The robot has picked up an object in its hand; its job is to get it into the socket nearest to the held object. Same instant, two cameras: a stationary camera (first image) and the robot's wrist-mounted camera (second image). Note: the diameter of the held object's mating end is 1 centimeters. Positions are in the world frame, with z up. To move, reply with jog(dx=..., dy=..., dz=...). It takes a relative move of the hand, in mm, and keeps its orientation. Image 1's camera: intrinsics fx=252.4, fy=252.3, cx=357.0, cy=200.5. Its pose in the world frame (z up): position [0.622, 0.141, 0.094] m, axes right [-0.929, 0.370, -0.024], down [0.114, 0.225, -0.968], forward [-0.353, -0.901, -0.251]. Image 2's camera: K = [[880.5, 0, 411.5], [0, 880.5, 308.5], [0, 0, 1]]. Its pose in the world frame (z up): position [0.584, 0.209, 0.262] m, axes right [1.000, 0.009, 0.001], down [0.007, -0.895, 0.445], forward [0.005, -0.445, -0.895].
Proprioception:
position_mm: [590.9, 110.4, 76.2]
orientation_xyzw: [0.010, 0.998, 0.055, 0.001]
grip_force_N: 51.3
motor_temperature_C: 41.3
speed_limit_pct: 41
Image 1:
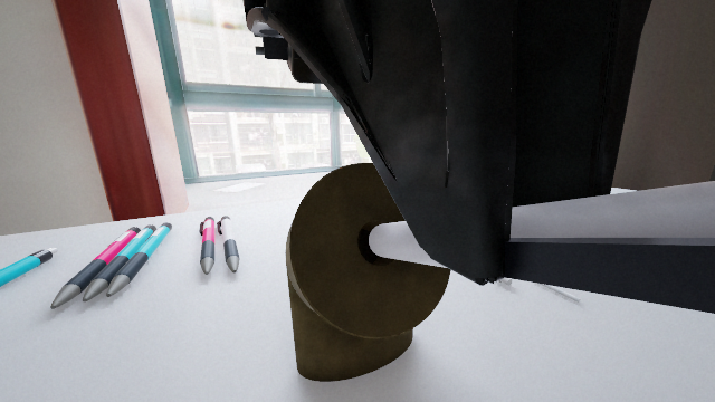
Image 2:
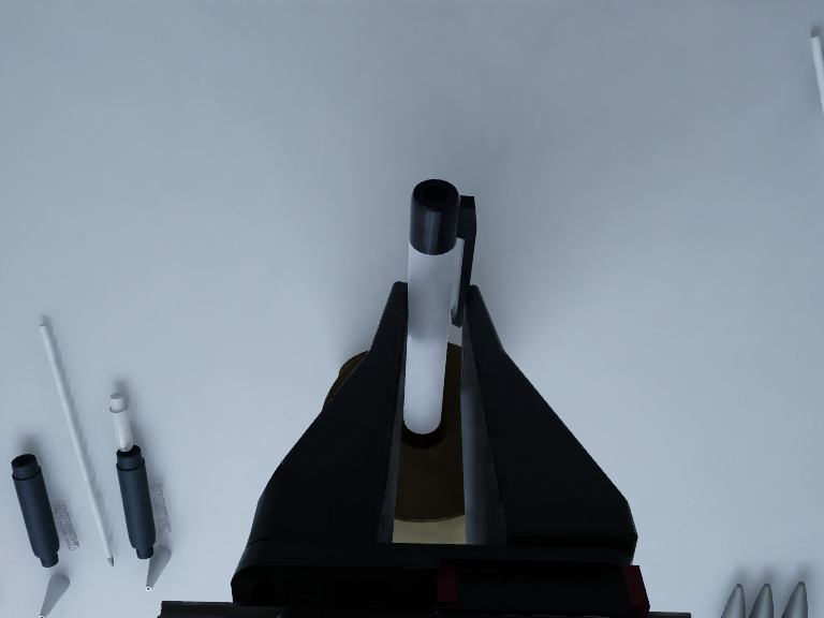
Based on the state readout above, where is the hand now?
[590.9, 110.4, 76.2]

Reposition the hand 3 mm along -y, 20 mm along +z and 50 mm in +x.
jog(dx=50.0, dy=-3.0, dz=20.0)

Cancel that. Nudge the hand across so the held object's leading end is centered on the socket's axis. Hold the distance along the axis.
jog(dx=-0.1, dy=0.1, dz=-0.1)
